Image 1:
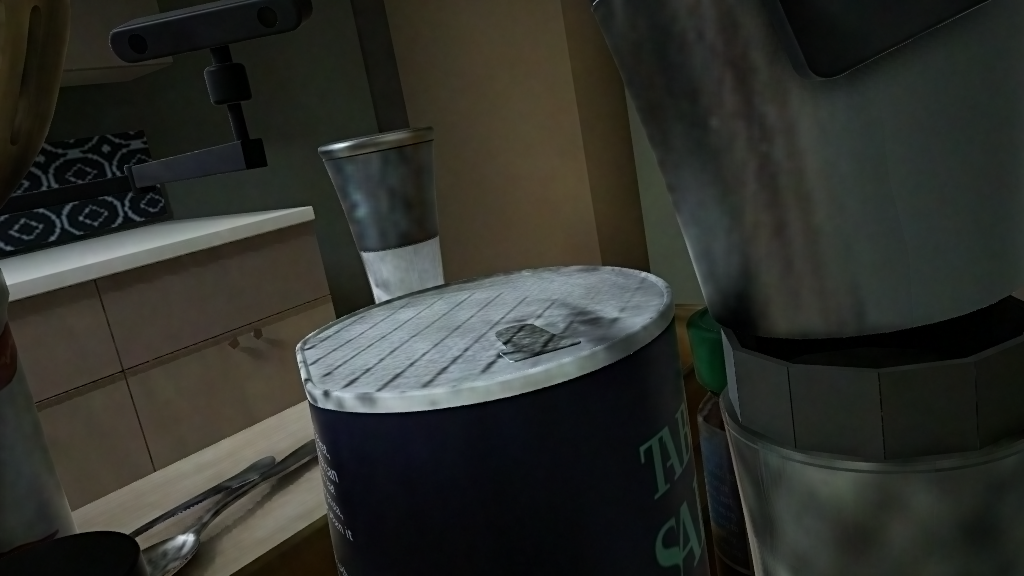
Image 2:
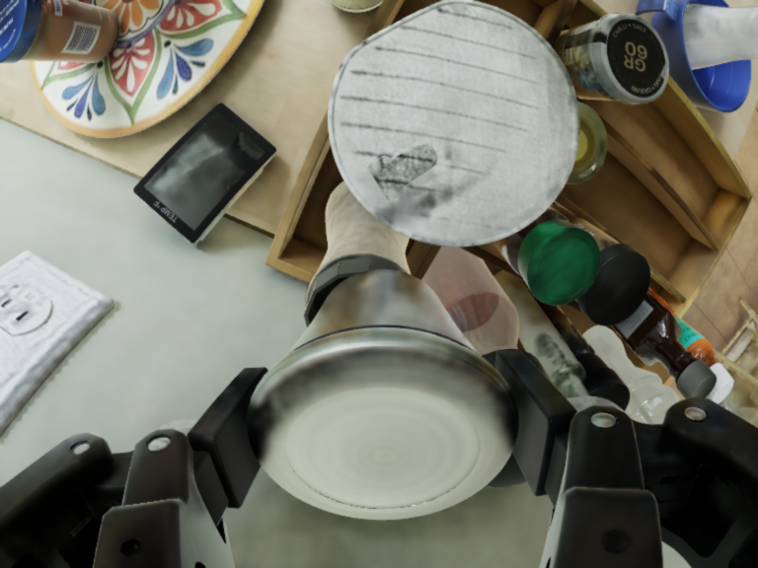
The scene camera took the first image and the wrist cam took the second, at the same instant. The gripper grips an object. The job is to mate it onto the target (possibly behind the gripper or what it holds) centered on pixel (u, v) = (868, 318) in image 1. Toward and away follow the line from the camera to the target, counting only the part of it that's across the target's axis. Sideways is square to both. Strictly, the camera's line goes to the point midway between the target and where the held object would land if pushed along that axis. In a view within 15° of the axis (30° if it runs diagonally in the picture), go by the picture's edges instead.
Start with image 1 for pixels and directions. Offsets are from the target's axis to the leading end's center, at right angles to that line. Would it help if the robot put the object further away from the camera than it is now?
No
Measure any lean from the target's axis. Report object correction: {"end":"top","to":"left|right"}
{"end":"top","to":"right"}
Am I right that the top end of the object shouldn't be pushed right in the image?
No
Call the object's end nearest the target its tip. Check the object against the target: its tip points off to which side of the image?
Right
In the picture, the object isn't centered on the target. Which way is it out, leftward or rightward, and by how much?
Leftward, 1.1 mm
